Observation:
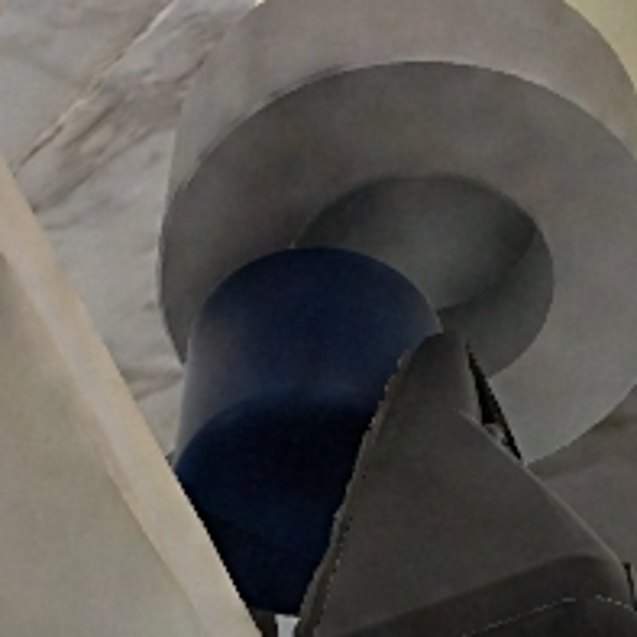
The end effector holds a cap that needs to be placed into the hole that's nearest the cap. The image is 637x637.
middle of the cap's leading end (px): (317, 354)
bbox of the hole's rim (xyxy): [282, 170, 553, 396]
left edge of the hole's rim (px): (281, 289)
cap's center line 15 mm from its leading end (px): (313, 445)
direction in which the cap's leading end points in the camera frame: [-0.04, -0.44, 0.90]
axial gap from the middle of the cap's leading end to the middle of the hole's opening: 0.9 mm
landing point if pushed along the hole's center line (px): (317, 348)
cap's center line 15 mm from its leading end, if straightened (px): (315, 448)
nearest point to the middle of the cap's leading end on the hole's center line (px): (418, 292)

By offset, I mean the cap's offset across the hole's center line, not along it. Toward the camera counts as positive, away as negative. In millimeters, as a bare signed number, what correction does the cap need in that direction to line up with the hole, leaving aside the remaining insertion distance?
7.3

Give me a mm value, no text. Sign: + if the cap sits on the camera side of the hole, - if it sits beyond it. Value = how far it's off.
-7.3

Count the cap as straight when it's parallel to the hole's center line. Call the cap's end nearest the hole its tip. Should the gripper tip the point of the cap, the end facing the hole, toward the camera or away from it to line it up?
Toward the camera

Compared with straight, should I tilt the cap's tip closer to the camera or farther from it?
Closer to the camera.
